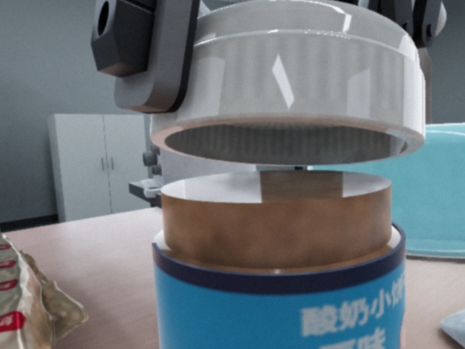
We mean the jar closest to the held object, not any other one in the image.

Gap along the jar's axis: 8.5 mm
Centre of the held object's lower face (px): [281, 151]
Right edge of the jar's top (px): [386, 177]
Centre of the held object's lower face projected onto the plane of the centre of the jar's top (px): [282, 181]
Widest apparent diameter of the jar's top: 231 px
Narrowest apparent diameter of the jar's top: 32 px
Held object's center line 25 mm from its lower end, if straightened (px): [277, 58]
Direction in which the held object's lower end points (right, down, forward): [-0.04, 0.99, -0.09]

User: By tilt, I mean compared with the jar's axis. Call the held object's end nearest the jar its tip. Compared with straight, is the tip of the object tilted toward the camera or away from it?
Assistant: The tip is tilted 12° toward the camera.

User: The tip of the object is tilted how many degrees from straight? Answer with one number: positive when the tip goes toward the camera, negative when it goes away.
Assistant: +12°
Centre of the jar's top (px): [272, 180]
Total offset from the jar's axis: 2.9 mm
